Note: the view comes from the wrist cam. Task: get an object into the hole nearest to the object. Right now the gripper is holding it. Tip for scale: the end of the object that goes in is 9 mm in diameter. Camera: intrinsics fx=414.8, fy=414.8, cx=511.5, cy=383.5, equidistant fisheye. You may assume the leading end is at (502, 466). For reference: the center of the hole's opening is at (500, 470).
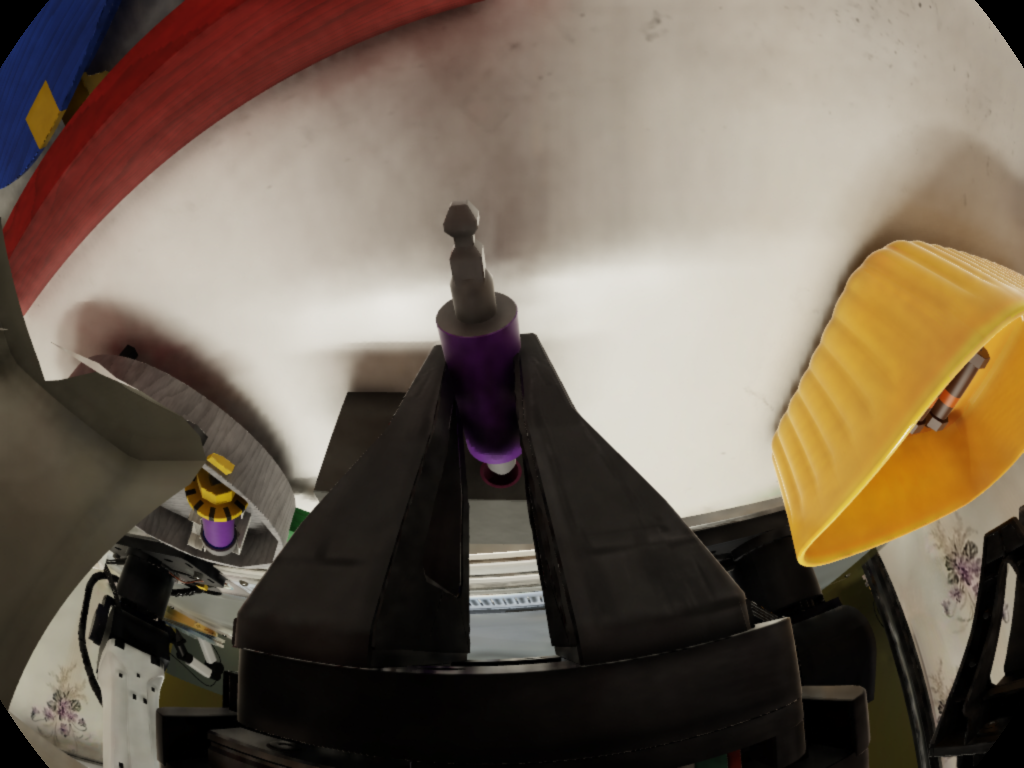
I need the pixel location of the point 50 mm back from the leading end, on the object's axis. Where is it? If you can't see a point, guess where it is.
(480, 340)

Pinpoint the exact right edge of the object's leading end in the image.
(514, 466)

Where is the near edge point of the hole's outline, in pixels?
(500, 485)

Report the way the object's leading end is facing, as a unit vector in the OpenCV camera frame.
[0.08, 0.72, 0.69]

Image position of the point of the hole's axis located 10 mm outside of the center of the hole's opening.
(501, 452)

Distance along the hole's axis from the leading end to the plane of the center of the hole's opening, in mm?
6 mm

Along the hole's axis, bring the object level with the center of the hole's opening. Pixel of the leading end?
(502, 477)

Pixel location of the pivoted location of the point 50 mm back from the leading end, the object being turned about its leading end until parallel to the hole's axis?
(505, 337)

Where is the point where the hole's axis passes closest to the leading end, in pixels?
(501, 459)

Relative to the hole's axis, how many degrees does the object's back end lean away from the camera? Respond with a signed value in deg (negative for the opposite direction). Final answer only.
-1

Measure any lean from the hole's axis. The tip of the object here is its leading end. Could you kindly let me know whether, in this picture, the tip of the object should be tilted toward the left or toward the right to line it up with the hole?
The tip should be tilted toward the left.

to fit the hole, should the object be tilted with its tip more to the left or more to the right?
left

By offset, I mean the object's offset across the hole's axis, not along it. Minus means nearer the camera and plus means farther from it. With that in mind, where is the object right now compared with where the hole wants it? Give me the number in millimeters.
-3 mm

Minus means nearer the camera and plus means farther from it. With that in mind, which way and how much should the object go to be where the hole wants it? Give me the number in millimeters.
+3 mm
